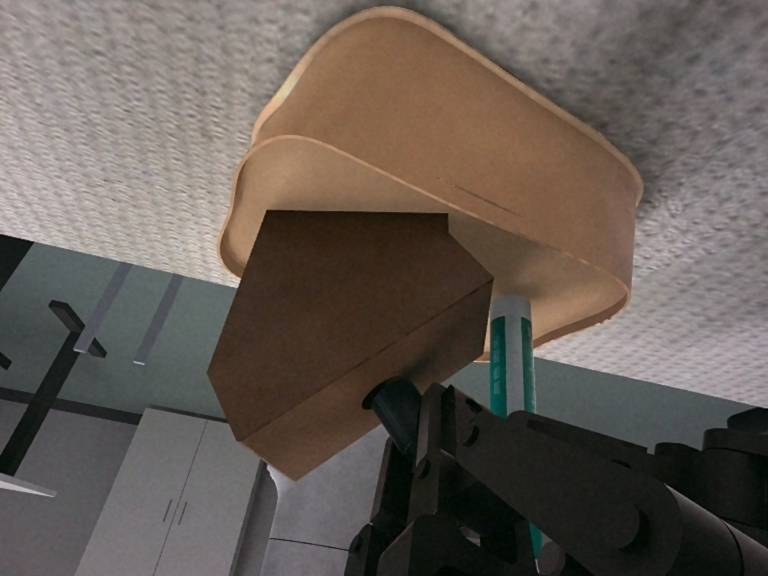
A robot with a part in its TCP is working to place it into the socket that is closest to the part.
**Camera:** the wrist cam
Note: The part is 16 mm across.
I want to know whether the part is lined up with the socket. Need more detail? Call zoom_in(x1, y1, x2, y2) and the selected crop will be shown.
zoom_in(330, 340, 430, 440)
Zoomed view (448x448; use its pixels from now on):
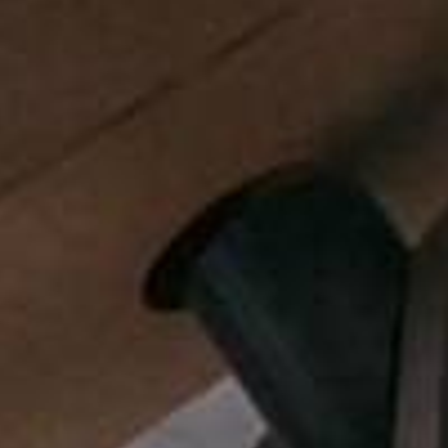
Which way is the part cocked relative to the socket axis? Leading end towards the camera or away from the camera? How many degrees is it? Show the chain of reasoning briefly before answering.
Leading end at (277, 245)
10 mm back along its center line: (349, 350)
If it were straight, that would be at (352, 354)
The difference has a component of 4.3 px towards the camera
At about 4.2 px/mm, that's 4.3 / 4.2 = 1.0 mm
Its rear end leans asin(1.0 / 10) = 6° that way, so its leading end points away from the camera
Answer: away, 6°
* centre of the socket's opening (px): (240, 237)
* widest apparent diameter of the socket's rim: 234 px
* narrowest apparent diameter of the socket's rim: 85 px
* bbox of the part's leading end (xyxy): [183, 170, 367, 318]
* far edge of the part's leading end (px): (302, 284)
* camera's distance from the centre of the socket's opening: 15.7 cm
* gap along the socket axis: 1.6 mm
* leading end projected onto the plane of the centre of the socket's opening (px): (265, 228)
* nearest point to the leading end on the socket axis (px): (252, 254)
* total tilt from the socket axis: 6°
